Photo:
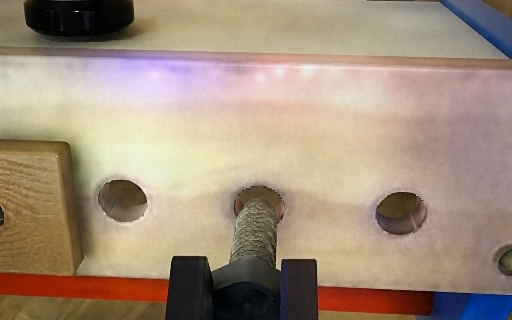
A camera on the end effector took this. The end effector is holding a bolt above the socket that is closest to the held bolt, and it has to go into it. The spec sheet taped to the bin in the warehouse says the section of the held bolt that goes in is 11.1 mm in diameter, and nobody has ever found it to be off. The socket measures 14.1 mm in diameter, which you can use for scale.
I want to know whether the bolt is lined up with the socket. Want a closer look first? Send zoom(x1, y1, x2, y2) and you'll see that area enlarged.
zoom(160, 110, 340, 290)
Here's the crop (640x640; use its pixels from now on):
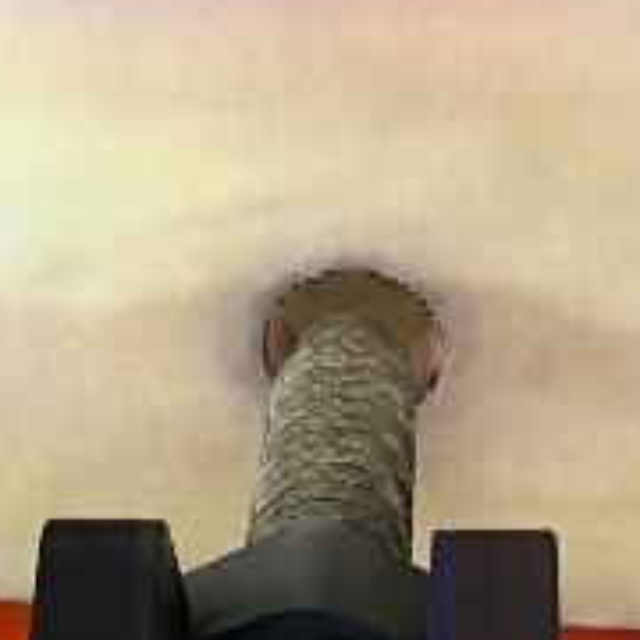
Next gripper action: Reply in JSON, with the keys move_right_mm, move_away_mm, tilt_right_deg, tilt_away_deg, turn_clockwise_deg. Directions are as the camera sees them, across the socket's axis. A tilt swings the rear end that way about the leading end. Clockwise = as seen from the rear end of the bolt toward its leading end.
{"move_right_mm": 0.2, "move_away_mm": 0.4, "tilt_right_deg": -1, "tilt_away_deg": 2, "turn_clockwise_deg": 0}
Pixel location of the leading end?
(349, 354)
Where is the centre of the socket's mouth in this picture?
(352, 349)
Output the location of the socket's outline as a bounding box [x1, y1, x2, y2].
[266, 272, 439, 424]
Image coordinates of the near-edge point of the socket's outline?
(362, 271)
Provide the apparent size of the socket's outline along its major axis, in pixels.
174
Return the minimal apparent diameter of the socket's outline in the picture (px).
152
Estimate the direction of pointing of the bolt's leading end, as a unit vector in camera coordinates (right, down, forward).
[0.05, -0.37, 0.93]
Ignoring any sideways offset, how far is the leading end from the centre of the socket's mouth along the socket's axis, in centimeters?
0.18 cm
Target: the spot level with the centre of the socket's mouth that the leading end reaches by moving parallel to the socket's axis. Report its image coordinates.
(350, 344)
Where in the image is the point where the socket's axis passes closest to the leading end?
(351, 359)
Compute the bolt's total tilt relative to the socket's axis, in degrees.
2
